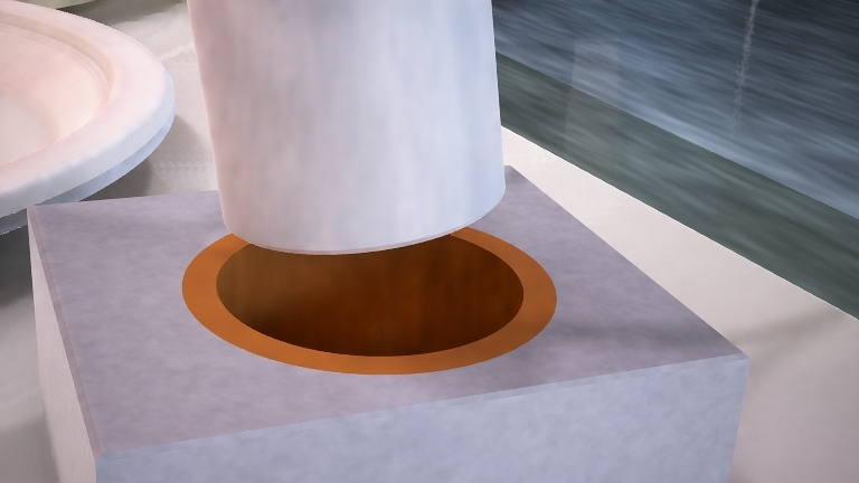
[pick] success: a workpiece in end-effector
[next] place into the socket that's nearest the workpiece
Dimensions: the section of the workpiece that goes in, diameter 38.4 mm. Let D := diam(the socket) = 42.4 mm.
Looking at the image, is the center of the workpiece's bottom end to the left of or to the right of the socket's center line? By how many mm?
1 mm left

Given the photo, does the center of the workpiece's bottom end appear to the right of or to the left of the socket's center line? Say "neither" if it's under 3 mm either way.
neither

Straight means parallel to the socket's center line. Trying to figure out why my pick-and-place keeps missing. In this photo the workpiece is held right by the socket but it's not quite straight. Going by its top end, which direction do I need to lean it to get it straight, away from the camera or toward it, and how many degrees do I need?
Toward the camera, 3°

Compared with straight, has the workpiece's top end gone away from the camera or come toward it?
Away

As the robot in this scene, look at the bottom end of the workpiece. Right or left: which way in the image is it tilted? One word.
right

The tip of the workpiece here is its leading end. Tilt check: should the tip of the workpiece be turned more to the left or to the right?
left

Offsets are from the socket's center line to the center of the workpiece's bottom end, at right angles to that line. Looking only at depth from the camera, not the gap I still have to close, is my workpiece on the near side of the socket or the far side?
It's on the far side.
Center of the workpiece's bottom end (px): (365, 205)
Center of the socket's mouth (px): (371, 282)
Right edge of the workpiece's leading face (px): (505, 191)
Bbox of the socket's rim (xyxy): [216, 222, 522, 356]
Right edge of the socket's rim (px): (523, 288)
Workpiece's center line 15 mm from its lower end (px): (352, 98)
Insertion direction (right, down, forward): [-0.06, 0.91, 0.40]
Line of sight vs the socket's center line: 64°
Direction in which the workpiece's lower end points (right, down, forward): [0.10, 0.93, 0.35]
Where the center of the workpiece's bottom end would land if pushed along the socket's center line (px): (362, 277)
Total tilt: 9°
